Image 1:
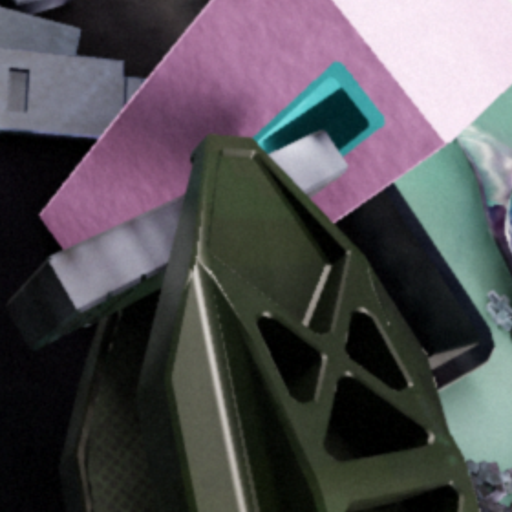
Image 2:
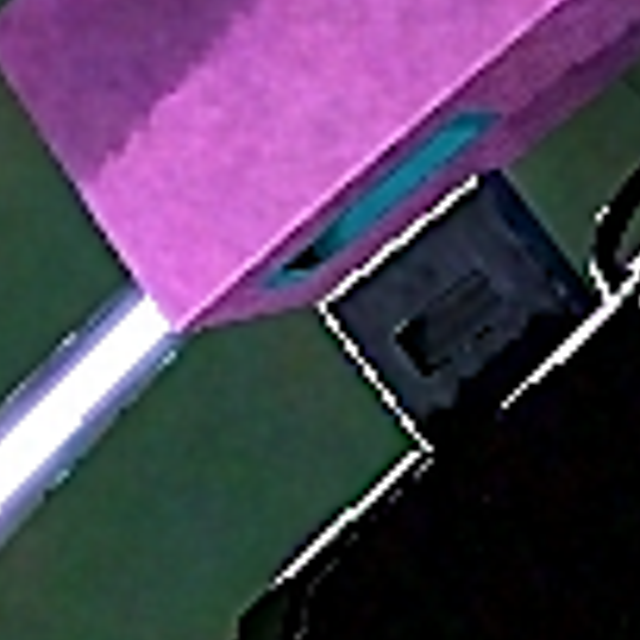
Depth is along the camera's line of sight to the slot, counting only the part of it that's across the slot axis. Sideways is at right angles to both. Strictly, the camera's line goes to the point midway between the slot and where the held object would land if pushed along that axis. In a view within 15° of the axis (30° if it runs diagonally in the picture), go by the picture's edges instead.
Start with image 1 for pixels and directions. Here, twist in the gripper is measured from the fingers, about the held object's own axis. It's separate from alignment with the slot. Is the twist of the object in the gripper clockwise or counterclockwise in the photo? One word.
clockwise

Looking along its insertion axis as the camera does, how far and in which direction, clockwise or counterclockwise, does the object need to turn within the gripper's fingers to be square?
It needs to turn 5° counterclockwise in the fingers.

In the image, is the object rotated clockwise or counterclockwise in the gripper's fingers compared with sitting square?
clockwise

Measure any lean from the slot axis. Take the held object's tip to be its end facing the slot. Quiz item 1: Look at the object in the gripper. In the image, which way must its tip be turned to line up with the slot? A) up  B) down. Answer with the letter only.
A

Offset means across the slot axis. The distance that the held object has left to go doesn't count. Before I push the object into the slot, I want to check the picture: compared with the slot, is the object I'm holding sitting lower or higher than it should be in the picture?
lower
